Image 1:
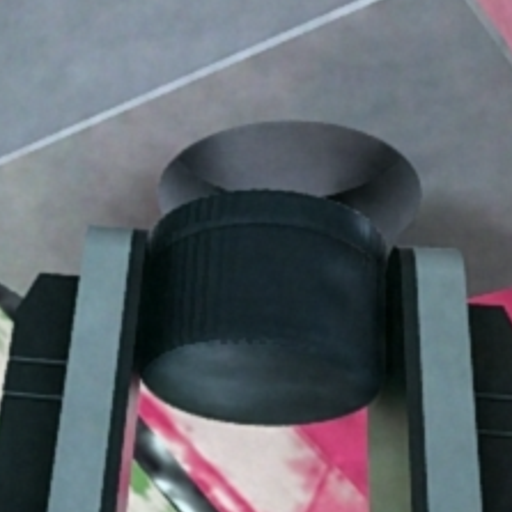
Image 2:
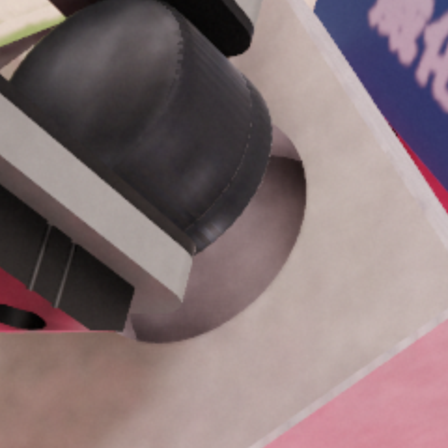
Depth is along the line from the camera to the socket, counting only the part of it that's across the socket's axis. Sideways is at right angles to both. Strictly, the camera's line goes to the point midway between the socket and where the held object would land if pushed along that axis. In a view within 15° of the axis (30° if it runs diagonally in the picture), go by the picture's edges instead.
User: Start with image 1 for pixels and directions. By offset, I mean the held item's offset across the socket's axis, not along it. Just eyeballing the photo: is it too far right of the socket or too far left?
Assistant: It's too far left.
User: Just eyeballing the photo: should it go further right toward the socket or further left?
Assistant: It should go further right.
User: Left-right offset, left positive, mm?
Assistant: 2.4 mm
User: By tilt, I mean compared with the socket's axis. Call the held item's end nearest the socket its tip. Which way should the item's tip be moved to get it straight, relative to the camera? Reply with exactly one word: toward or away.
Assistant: away
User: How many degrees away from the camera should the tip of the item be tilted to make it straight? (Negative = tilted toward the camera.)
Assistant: 3.0°
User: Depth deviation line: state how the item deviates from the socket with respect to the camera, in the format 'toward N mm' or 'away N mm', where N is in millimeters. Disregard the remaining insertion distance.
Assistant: toward 2.2 mm
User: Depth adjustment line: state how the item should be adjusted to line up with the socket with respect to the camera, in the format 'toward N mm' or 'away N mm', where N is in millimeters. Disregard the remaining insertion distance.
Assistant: away 2.2 mm
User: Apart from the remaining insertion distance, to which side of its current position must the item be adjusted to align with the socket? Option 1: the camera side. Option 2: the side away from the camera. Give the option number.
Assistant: 2
